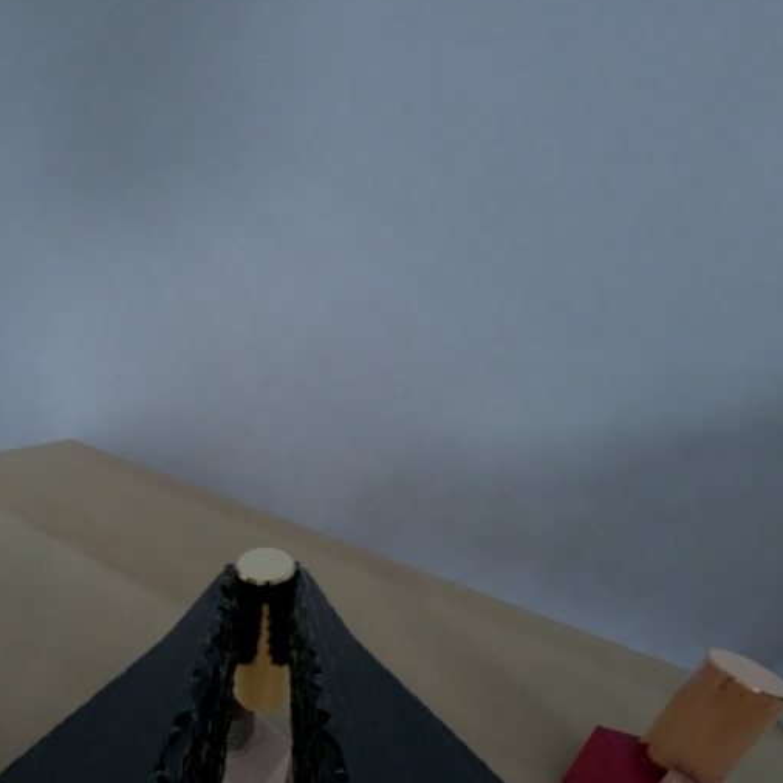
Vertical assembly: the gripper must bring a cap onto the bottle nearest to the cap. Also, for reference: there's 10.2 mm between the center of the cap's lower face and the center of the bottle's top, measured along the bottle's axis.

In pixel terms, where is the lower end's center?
(263, 683)
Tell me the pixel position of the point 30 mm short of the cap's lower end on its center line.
(264, 595)
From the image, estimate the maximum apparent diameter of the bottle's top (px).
37 px
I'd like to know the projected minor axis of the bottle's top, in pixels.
34 px
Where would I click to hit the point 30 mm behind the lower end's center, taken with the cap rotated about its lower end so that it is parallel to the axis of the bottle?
(275, 596)
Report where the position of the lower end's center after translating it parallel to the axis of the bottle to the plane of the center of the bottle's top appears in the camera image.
(259, 709)
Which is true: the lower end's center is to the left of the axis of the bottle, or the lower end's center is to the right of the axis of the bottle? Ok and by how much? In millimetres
right, 6.3 mm
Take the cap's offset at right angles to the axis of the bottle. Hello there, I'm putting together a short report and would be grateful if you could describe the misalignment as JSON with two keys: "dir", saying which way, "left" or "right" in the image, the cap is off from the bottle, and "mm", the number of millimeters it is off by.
{"dir": "right", "mm": 6.3}
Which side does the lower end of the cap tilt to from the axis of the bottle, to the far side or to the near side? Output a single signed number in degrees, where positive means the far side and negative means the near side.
0
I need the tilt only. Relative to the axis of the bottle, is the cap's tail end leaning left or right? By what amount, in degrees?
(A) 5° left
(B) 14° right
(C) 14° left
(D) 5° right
A
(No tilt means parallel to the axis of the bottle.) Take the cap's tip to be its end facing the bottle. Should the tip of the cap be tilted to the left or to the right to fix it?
The tip should be tilted to the left.
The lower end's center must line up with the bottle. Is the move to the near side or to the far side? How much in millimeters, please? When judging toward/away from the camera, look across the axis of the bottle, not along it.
near side, 0.5 mm
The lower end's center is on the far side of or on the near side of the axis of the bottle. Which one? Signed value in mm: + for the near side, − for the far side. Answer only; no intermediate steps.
-0.5
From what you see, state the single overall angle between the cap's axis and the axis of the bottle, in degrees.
5°
